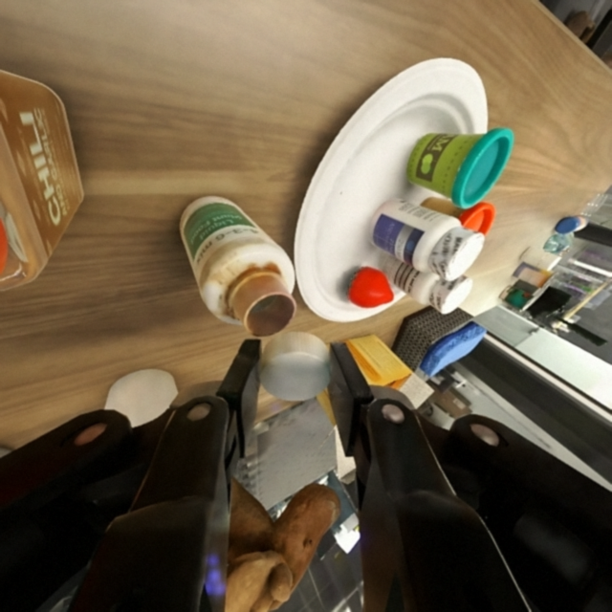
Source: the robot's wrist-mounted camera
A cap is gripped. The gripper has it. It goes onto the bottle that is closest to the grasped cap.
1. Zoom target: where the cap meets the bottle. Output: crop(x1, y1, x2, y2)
crop(220, 260, 360, 400)
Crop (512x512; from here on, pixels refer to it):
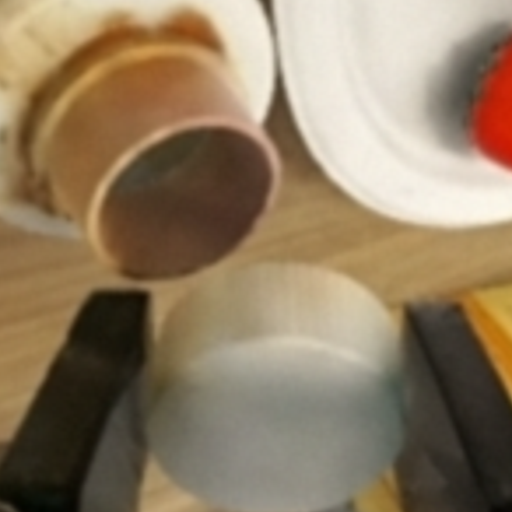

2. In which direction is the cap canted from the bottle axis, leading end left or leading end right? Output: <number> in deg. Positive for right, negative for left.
+23

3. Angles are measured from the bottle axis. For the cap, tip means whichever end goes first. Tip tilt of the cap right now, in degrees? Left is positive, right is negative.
-23°

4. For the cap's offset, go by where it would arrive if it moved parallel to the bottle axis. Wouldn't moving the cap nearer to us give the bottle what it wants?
Yes

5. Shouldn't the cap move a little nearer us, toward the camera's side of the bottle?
Yes

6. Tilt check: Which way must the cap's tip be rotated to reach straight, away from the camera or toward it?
The tip must be rotated 18° toward the camera.

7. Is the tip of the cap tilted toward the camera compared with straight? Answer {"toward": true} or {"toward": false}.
{"toward": false}

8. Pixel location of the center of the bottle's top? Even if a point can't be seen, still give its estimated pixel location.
[189, 205]

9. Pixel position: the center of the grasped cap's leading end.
[277, 353]

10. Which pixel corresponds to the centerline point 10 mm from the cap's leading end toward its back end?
[278, 426]

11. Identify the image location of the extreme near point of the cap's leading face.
[237, 263]

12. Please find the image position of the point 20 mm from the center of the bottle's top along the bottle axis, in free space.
[276, 338]

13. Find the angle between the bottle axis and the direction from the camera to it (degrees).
46°

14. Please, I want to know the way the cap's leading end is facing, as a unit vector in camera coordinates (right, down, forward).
[-0.04, -0.54, 0.84]

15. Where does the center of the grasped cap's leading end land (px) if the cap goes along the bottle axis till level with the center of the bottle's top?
[233, 285]

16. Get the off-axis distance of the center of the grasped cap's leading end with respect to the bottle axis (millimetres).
16 mm
